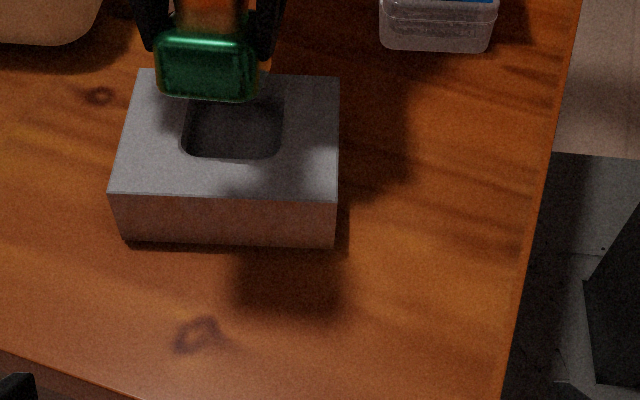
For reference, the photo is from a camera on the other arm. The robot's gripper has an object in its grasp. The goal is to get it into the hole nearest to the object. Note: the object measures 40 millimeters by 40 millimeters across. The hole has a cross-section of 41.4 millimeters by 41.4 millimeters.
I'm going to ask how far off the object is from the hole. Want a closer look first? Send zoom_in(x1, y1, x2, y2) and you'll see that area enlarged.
zoom_in(70, 0, 350, 280)
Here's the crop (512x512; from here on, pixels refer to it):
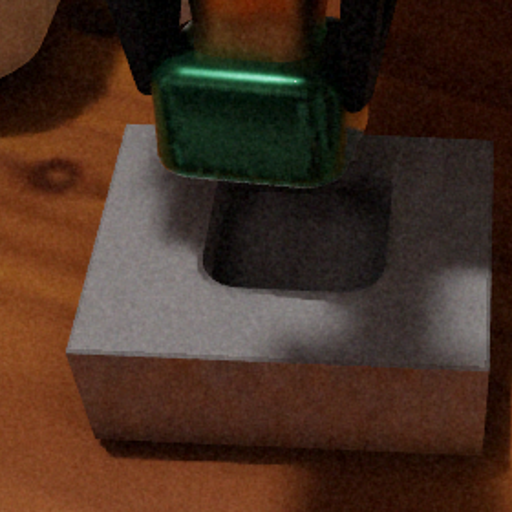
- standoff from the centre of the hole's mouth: 23.4 mm

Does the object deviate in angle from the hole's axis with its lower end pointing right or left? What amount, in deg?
3° left
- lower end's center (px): x=266, y=146
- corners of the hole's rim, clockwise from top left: x=222, y=154, x=394, y=162, x=383, y=294, x=196, y=285

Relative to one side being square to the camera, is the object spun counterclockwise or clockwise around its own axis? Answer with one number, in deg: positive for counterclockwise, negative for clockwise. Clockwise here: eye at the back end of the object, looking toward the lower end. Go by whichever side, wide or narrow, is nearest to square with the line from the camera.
-15
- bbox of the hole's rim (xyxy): [196, 154, 394, 294]

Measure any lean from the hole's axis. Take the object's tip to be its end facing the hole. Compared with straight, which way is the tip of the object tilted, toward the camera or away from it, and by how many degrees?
Toward the camera, 18°

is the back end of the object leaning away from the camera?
yes
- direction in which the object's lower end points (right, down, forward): [-0.04, 0.82, 0.57]
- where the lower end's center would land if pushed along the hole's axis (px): x=275, y=220

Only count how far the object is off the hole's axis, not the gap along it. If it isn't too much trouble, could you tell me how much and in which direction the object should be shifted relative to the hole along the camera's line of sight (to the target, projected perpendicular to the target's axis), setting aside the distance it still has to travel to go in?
1.0 mm toward the camera

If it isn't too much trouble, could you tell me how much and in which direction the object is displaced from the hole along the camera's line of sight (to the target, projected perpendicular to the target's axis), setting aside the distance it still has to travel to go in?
1.0 mm away from the camera
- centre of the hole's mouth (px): x=299, y=221

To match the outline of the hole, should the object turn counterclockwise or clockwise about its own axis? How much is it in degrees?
6° counterclockwise

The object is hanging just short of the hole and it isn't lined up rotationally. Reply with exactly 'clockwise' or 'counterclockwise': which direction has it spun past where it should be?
clockwise
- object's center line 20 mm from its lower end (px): x=262, y=58
